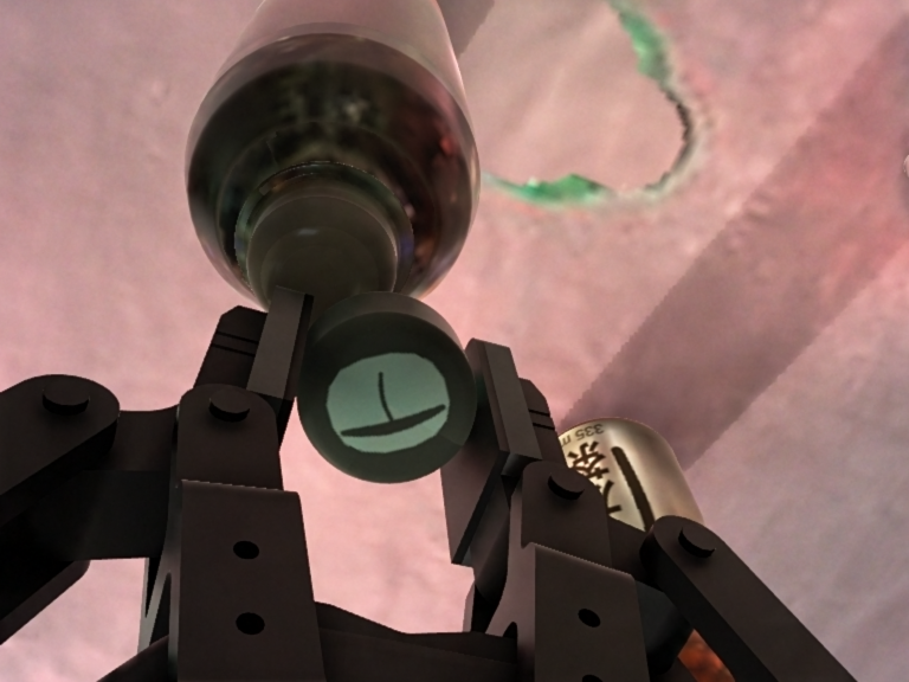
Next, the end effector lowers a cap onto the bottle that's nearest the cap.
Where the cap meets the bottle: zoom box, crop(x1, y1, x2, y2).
crop(190, 210, 550, 570)
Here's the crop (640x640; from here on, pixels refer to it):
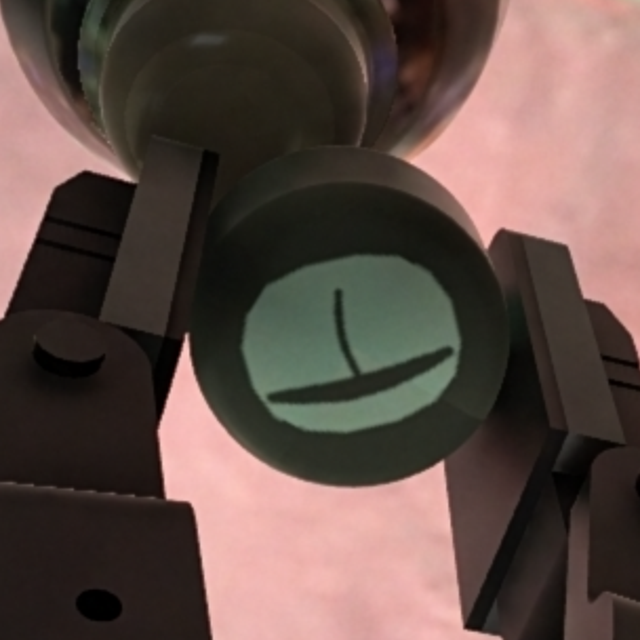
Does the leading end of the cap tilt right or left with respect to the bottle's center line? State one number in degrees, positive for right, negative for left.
-3
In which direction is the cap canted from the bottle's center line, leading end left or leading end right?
Left
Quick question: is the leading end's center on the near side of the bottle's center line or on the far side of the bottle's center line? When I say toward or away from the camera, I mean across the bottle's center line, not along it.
Far side
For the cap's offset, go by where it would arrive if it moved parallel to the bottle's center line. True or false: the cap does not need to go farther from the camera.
True
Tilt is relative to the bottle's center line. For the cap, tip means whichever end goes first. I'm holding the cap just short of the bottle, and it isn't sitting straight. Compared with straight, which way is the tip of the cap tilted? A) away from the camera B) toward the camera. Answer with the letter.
A
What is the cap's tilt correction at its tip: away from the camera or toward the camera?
The tip needs 11° toward the camera.
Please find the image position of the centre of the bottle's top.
(229, 129)
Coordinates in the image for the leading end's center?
(341, 287)
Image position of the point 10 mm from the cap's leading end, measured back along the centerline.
(346, 324)
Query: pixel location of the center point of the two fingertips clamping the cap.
(333, 302)
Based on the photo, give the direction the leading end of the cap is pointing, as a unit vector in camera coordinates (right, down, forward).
[-0.13, -0.31, 0.94]
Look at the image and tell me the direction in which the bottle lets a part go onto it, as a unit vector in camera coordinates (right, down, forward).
[-0.05, -0.48, 0.88]
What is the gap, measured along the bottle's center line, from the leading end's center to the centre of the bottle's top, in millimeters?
6
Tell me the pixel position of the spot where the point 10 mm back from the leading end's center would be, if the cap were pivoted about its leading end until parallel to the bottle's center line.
(338, 342)
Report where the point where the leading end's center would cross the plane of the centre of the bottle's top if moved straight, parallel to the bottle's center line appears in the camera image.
(342, 256)
